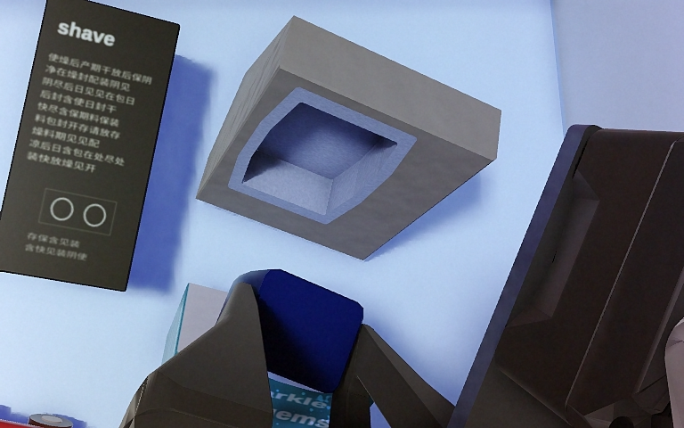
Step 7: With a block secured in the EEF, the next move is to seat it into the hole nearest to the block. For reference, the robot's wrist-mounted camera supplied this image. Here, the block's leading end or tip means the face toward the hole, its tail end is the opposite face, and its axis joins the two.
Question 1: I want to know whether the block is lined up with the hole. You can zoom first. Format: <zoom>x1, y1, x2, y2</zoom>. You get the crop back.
<zoom>120, 30, 500, 410</zoom>
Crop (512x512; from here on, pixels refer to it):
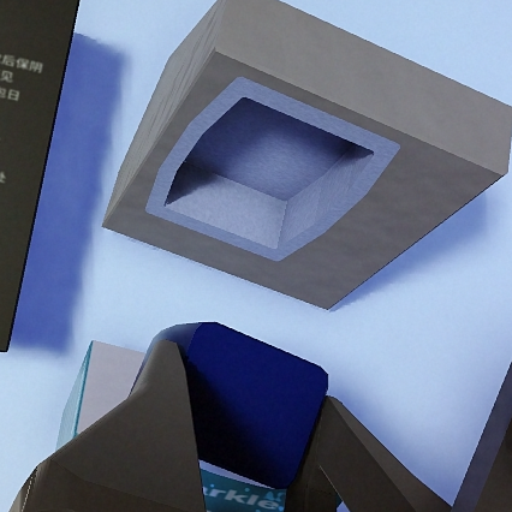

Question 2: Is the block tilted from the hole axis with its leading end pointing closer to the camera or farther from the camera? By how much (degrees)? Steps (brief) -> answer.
If it were straight, the block would be seen about 68° from end-on
It's seen about 82° from end-on
Its tail end leans 82 - 68 = 14° farther from the camera, so its leading end points closer to the camera
=> 14° closer

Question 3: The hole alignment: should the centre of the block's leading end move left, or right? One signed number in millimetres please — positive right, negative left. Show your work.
Leading end at (235, 350), hole at (261, 181)
Gap along the axis ≈ 41.9 mm
Pushed straight in, it lands at (275, 180)
Its miss has a component of 13.4 px right
Scale that way ≈ 4.46 px/mm
Offset = 13.4 / 4.46 = 3.0 mm
=> -3.0

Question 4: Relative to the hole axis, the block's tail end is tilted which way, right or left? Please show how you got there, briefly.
Leading end at (235, 350)
20 mm back along its center line: (199, 444)
If it were straight, that would be at (214, 443)
The difference has a component of 14.1 px left
At about 5.07 px/mm, that's 14.1 / 5.07 = 2.8 mm
Its tail end leans asin(2.8 / 20) = 8° that way, so its leading end points right
=> Left

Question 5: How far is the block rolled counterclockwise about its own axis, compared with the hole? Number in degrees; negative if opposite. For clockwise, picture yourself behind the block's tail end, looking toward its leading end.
2

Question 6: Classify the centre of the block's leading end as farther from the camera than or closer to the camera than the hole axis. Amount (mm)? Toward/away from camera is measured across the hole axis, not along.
1.6 mm closer

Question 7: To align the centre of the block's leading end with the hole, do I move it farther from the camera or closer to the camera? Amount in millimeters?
1.6 mm farther
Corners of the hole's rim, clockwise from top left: (232, 91), (385, 156), (283, 252), (153, 203)
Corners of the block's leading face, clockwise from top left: (147, 331), (195, 312), (341, 374), (266, 380)
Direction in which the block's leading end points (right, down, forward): [0.34, -0.90, 0.25]
